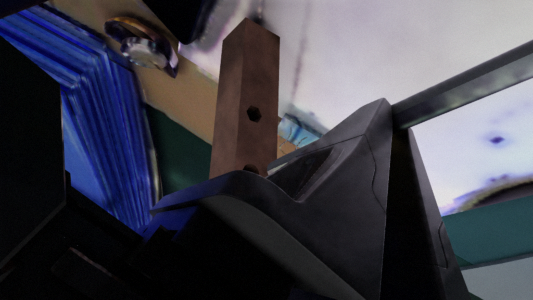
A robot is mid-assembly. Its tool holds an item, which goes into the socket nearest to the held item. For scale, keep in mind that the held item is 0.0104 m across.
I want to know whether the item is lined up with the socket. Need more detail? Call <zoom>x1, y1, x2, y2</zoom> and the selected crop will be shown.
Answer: <zoom>210, 120, 310, 220</zoom>
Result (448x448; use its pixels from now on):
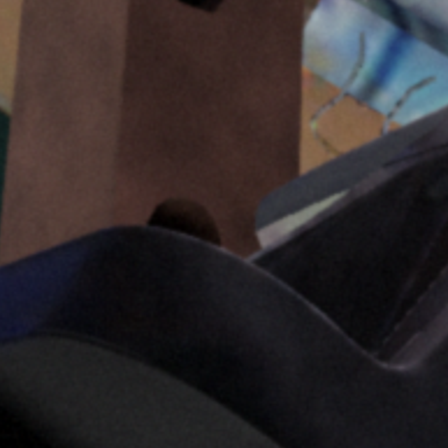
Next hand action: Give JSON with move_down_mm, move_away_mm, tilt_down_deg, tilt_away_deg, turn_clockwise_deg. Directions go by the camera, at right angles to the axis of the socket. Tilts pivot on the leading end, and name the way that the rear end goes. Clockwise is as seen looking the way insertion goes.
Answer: {"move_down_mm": -2.3, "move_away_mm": -0.8, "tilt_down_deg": 5, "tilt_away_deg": 1, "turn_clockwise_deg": 0}
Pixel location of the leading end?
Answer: (282, 232)
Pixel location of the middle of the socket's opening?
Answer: (184, 241)
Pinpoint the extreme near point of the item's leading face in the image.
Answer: (251, 242)
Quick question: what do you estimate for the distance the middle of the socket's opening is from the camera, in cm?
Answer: 16.8 cm
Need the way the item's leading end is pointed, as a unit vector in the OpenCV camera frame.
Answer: [-0.58, 0.31, 0.75]
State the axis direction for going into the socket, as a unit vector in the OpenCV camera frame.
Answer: [-0.61, 0.24, 0.75]
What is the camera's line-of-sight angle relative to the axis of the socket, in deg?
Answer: 37
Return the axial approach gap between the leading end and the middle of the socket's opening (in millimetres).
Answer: 17.6
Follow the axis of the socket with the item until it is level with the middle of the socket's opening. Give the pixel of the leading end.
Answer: (194, 258)
